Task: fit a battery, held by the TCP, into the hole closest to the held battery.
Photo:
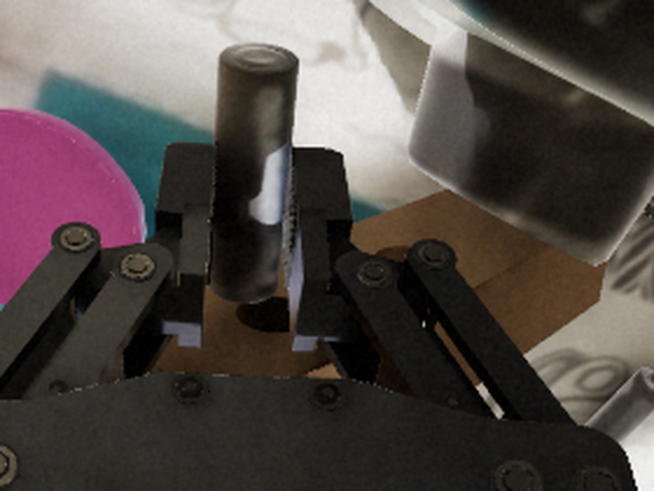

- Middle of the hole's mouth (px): (273, 313)
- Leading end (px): (242, 288)
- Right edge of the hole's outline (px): (310, 315)
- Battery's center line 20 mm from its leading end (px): (248, 200)
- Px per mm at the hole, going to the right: 5.2
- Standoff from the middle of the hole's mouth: 6.6 mm
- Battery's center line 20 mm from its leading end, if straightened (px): (248, 191)
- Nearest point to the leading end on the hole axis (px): (275, 284)
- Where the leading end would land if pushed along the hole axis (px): (240, 317)
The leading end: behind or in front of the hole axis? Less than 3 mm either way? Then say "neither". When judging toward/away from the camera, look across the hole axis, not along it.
neither
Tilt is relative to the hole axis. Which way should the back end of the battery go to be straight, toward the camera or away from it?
Away from the camera, by 9°.
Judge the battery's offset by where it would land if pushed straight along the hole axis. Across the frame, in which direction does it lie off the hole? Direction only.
left
